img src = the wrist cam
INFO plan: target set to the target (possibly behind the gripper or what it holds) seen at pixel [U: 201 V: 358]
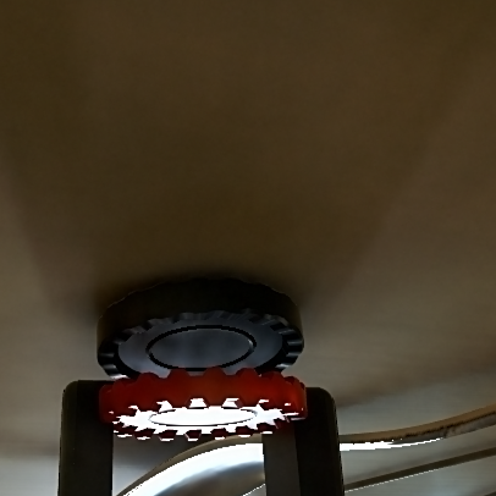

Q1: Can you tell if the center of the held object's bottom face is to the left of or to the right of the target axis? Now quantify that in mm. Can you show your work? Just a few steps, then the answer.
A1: Leading end at [201, 390], target at [201, 358]
Gap along the axis ≈ 4.7 mm
Pushed straight on, it lands at [199, 363]
Its miss has a component of 2.7 px left
Scale that way ≈ 6.44 px/mm
Offset = 2.7 / 6.44 = 0.4 mm
Final answer: 0.4 mm left
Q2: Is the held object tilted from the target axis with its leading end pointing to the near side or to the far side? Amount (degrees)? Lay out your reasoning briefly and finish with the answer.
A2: Leading end at [201, 390]
10 mm back along its center line: [203, 455]
If it were straight, that would be at [205, 453]
The difference has a component of 2.8 px to the far side
At about 1.83 px/mm, that's 2.8 / 1.83 = 1.5 mm
Its tail end leans asin(1.5 / 10) = 9° that way, so its leading end points to the near side
Final answer: 9° to the near side
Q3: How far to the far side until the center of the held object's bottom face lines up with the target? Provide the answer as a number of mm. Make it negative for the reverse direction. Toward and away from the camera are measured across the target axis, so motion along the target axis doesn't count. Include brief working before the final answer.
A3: Leading end at [201, 390], target at [201, 358]
Gap along the axis ≈ 4.7 mm
Pushed straight on, it lands at [199, 363]
Its miss has a component of 4.4 px to the far side
Scale that way ≈ 2.51 px/mm
Offset = 4.4 / 2.51 = 1.8 mm
Final answer: -1.8
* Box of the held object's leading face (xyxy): [96, 366, 304, 409]
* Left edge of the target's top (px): [97, 366]
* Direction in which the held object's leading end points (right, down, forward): [-0.04, -0.97, 0.24]
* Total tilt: 9°
